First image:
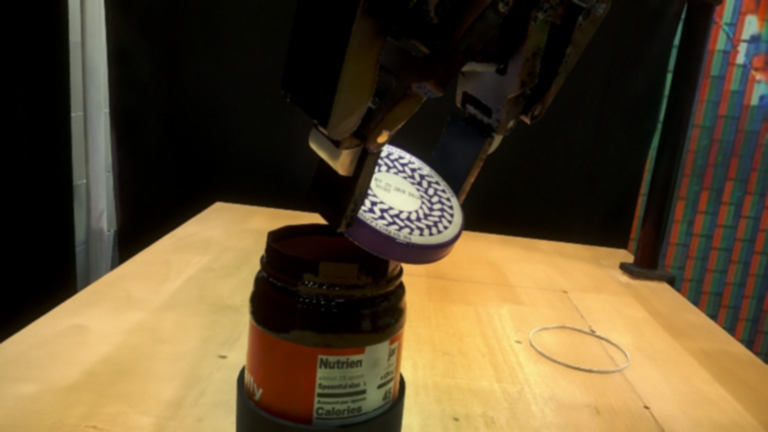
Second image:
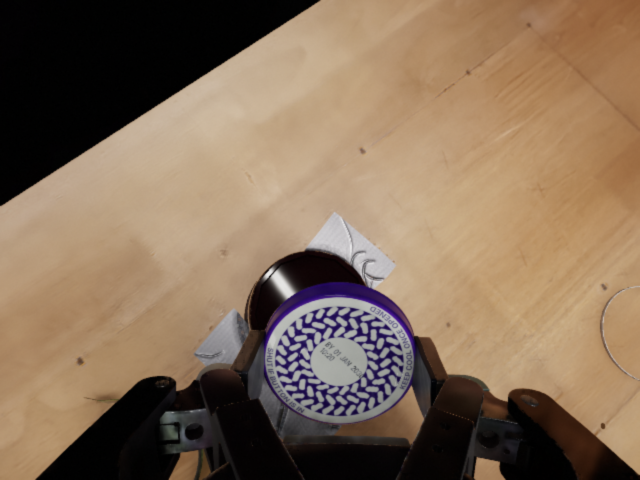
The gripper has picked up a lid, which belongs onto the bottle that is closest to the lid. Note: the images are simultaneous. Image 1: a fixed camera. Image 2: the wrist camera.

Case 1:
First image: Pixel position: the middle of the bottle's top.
(334, 241)
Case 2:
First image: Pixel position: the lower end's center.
(387, 205)
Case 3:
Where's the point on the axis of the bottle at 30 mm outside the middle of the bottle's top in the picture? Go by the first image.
(340, 174)
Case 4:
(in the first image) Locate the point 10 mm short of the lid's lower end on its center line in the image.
(397, 188)
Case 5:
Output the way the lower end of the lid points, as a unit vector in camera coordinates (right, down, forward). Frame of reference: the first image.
[-0.43, 0.69, 0.58]
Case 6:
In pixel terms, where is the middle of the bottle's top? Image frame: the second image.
(311, 309)
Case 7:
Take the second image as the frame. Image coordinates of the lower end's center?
(338, 350)
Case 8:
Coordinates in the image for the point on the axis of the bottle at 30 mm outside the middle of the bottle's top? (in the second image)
(314, 307)
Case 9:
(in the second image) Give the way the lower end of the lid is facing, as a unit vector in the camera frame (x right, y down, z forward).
[0.04, -0.33, 0.94]
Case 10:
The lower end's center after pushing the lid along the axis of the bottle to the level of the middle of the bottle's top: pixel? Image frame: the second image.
(334, 348)
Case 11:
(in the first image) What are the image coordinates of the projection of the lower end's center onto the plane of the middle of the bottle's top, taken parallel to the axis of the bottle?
(382, 248)
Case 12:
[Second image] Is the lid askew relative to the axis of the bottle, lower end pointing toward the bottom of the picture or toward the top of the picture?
Up
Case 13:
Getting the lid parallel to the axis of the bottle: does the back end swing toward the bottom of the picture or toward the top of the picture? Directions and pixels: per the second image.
Up
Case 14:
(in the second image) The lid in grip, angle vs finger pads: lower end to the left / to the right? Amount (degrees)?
0 degrees
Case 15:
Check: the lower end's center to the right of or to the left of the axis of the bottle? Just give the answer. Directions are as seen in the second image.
Right
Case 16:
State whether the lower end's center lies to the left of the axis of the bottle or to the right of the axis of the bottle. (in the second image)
Right
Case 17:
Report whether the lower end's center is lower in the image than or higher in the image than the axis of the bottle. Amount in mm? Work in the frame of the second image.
18.3 mm lower
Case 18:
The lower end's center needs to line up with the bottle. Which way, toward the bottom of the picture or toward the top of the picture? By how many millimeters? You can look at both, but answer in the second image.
18.3 mm up
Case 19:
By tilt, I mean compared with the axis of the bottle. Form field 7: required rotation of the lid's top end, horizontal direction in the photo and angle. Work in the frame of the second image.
Right, 5°
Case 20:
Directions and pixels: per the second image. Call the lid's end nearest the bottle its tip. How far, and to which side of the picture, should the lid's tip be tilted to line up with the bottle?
5° to the left
